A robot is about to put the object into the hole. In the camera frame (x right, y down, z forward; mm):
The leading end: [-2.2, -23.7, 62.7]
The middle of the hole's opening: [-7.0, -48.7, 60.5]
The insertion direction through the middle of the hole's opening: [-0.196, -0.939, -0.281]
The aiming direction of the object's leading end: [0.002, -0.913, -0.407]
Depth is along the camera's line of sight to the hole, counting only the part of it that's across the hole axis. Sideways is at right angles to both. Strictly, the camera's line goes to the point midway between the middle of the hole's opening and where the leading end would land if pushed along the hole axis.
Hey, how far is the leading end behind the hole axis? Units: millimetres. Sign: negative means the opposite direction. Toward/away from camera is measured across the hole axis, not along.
-5

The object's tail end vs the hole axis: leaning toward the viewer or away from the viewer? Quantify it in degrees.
8° away

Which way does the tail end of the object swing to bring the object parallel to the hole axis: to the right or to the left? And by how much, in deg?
11° right
